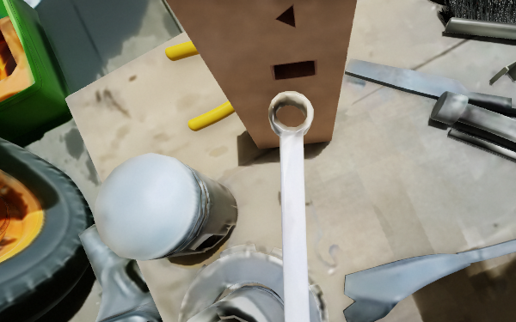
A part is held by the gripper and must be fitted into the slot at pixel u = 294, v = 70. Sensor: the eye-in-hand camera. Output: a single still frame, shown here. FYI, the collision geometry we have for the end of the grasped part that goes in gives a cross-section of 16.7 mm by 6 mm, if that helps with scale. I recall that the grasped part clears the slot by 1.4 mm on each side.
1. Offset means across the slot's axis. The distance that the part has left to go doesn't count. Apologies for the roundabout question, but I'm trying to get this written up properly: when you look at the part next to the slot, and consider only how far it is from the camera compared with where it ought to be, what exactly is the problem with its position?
It's too close to the camera

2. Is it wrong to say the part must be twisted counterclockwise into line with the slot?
No

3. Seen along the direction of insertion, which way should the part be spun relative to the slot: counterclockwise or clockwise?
It should be spun counterclockwise.

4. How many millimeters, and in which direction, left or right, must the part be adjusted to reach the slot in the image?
2.6 mm, right

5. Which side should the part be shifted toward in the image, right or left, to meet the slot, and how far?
Right, 2.6 mm

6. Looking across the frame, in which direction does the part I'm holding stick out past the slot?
To the left.

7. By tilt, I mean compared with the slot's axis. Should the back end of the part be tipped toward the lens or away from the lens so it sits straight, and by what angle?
Toward the lens, 3°

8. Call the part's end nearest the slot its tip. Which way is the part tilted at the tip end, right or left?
Right

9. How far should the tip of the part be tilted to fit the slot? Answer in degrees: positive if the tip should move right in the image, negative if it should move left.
-4°

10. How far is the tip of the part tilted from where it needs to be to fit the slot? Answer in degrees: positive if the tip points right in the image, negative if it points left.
+4°
